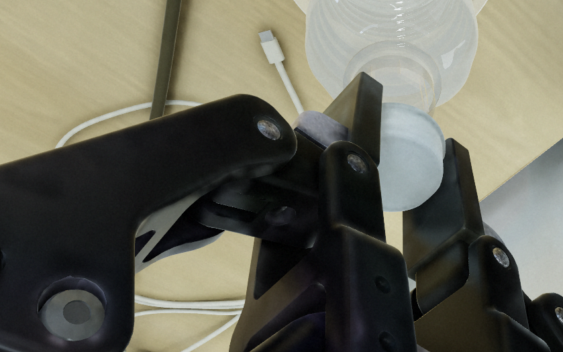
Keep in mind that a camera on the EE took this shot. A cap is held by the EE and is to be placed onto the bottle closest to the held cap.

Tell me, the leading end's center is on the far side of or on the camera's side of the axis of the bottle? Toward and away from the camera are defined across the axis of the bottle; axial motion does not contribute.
far side

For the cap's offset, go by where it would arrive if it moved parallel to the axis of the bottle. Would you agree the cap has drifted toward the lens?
No

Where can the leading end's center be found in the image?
(391, 147)

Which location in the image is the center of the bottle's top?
(392, 105)

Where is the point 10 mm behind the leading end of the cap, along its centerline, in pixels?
(390, 170)

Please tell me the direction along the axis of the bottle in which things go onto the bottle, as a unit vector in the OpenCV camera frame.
[-0.03, -0.57, 0.82]

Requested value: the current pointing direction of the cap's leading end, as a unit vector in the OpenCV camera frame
[0.01, -0.58, 0.82]

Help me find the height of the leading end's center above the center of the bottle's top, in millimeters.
16.3 mm

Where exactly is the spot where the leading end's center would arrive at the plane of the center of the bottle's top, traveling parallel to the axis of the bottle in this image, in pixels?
(391, 114)

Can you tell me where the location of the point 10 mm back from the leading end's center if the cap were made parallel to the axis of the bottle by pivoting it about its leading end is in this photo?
(392, 170)
